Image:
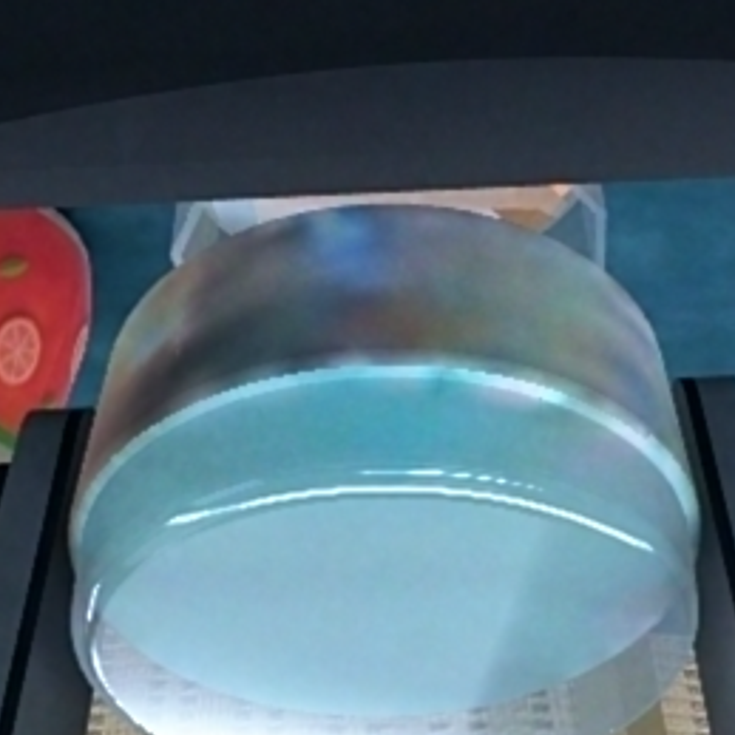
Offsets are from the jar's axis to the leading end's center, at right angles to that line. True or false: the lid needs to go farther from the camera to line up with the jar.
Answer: True

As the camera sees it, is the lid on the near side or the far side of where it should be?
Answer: the near side

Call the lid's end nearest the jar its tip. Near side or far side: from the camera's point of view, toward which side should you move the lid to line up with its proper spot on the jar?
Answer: Far side

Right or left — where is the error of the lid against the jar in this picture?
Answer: Left

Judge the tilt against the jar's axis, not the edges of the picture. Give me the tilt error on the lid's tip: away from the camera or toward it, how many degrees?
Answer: Away from the camera, 11°

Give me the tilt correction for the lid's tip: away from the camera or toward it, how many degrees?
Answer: Toward the camera, 11°
